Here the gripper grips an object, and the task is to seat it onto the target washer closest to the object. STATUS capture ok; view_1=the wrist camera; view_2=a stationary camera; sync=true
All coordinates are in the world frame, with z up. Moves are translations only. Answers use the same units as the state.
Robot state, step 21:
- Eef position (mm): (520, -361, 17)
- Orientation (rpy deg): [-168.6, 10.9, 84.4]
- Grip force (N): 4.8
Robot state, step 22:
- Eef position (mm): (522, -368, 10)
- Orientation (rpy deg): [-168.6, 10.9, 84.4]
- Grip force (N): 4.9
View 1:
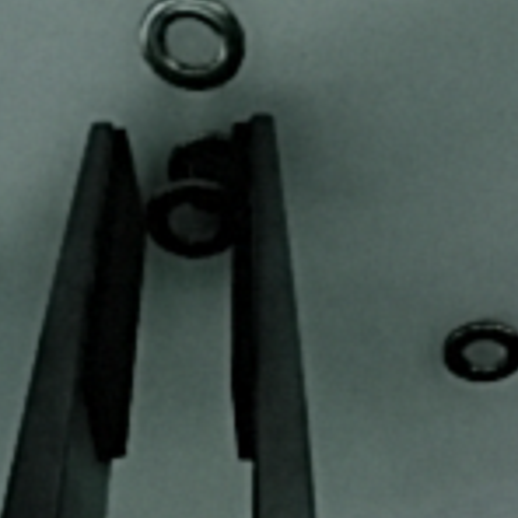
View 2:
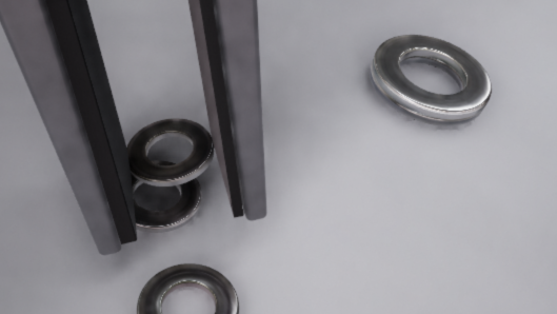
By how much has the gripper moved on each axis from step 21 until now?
(2, -7, -7)
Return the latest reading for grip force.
4.9 N
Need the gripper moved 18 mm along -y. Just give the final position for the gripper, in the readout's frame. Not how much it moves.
(522, -386, 10)
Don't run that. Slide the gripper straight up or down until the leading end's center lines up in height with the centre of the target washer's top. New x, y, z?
(522, -368, 6)
